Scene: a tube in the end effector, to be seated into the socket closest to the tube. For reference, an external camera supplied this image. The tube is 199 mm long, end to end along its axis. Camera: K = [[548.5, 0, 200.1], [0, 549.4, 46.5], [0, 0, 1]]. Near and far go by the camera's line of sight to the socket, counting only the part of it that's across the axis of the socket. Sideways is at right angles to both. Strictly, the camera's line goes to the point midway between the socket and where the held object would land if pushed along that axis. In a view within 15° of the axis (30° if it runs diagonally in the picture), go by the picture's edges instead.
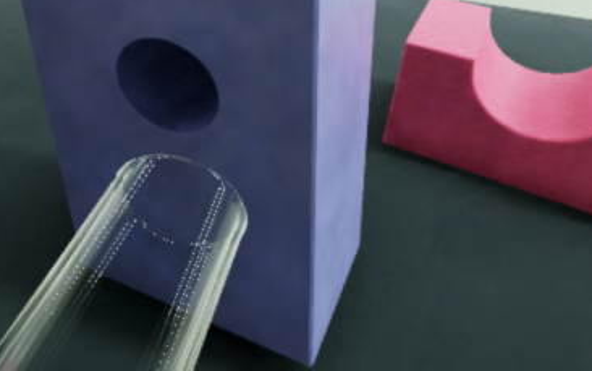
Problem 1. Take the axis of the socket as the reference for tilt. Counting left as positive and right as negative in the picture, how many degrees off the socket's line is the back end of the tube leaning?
-8°
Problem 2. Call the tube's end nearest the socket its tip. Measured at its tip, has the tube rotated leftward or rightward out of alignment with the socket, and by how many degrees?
Leftward, 8°
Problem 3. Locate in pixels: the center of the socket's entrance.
(165, 86)
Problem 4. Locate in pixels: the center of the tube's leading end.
(180, 200)
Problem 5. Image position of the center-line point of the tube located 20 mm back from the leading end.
(119, 317)
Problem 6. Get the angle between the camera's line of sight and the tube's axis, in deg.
49 deg
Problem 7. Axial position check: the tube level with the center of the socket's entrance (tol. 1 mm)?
no
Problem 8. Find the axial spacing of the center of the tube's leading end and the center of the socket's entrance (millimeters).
17.0 mm
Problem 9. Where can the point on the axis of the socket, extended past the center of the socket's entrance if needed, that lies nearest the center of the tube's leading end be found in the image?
(105, 138)
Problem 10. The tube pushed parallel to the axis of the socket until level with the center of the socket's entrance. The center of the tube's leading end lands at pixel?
(231, 138)
